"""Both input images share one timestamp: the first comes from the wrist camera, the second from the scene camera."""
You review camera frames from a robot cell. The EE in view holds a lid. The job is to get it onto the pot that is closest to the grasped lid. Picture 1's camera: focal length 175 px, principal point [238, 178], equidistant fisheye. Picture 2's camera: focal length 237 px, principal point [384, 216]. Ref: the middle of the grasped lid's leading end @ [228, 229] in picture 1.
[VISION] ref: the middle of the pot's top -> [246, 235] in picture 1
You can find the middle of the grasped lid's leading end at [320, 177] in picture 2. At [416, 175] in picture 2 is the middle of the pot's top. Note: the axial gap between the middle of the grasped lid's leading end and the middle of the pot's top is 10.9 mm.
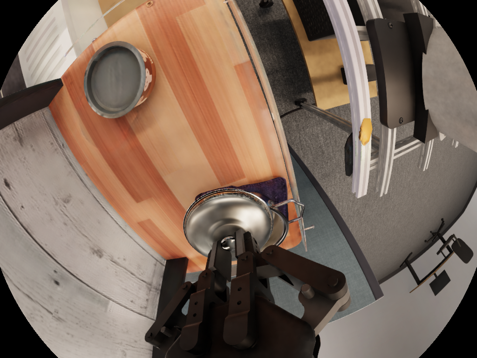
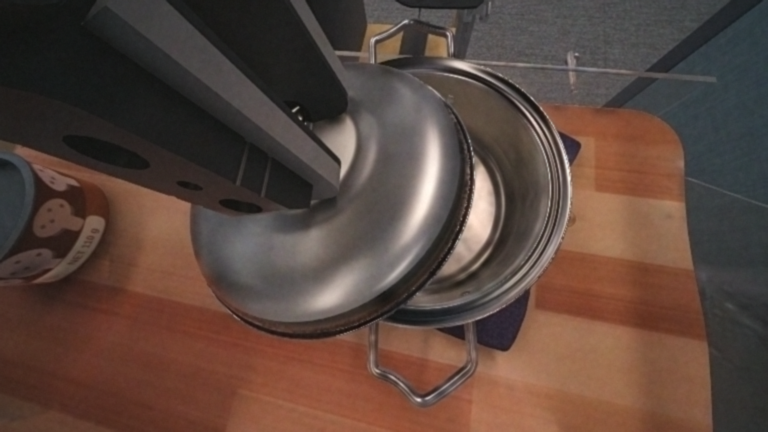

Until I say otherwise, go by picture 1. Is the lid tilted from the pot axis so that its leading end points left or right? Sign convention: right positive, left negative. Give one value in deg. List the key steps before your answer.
Leading end at [228, 229]
20 mm back along its center line: [230, 243]
If it were straight, that would be at [229, 245]
The difference has a component of 1.0 px right
At about 1.11 px/mm, that's 1.0 / 1.11 = 0.9 mm
Its rear end leans asin(0.9 / 20) = 3° that way, so its leading end points left
Final answer: -3
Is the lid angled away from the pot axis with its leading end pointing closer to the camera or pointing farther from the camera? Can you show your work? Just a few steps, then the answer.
If it were straight, the lid would be seen about 49° from end-on
It's seen about 39° from end-on
Its rear end leans 49 - 39 = 10° closer to the camera, so its leading end points farther from the camera
Final answer: farther
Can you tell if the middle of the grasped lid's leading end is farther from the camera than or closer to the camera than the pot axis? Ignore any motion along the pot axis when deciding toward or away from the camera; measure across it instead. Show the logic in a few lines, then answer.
Picture 1: leading end at [228, 229], pot at [246, 235]
Picture 2: leading end at [320, 177], pot at [416, 175]
Let g be the gap along the axis, d the offset away from picture 1's camera, and s the offset to the right in picture 1
s ≈ -17.7 mm
In picture 1 it looks -7.4 mm out along the axis: 0.78 g + 0.62 d + 0.03 s = -7.4
In picture 2 it looks -29.5 mm across the axis (right is positive): 0.93 d + 0.36 s = -29.5
Solving: g = 11.0 mm, d = -24.9 mm
Final answer: closer
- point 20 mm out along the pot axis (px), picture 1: [248, 249]
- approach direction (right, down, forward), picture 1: [-0.07, -0.54, 0.84]
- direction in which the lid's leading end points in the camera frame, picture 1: [-0.10, -0.37, 0.92]
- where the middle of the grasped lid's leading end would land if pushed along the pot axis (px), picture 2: [331, 189]
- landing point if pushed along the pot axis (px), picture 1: [228, 221]
